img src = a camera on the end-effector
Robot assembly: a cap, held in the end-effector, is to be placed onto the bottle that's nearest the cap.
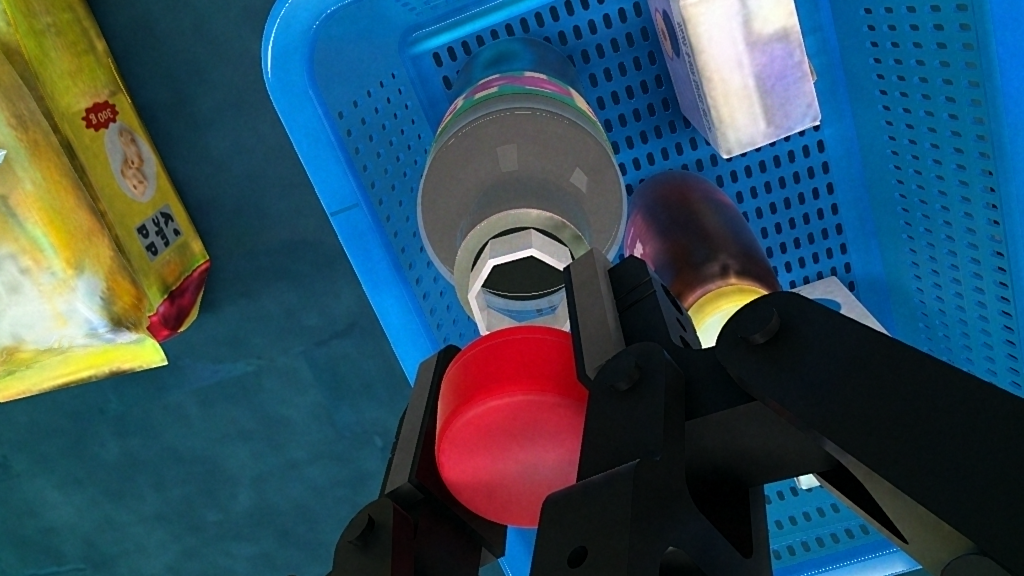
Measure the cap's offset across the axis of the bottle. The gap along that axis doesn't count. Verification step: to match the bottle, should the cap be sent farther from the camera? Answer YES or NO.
YES
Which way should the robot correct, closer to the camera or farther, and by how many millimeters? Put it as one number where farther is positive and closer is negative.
+1.5 mm
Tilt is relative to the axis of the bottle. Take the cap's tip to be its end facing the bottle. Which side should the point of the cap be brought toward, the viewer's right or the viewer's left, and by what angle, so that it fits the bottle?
The viewer's left, 2.2°
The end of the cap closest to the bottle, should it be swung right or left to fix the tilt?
It should be swung left.
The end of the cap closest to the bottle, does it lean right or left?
It leans right.
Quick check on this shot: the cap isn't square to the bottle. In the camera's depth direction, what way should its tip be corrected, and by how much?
Away from the camera, 6.4°
